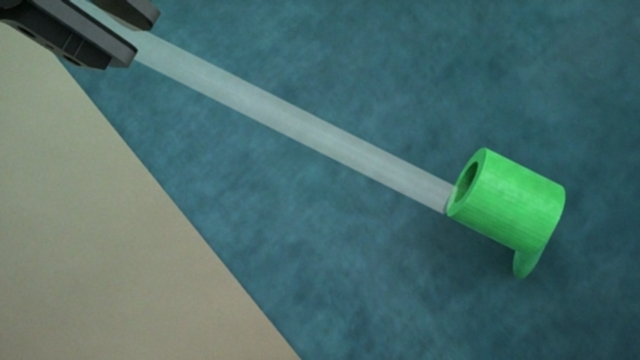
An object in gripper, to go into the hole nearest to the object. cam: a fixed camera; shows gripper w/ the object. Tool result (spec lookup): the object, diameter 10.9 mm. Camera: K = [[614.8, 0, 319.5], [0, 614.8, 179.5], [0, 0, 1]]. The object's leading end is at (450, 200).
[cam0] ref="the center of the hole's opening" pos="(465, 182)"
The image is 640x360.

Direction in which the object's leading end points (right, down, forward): [0.89, 0.45, 0.02]
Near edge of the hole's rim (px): (471, 184)

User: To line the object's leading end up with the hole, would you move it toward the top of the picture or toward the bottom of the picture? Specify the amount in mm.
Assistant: Up, 8.5 mm
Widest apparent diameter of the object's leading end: 30 px
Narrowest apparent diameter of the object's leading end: 7 px
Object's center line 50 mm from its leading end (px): (326, 138)

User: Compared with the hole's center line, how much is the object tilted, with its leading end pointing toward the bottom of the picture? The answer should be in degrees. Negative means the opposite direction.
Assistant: 0
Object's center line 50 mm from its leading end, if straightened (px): (326, 138)
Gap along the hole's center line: 1.5 mm
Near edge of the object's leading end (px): (453, 202)
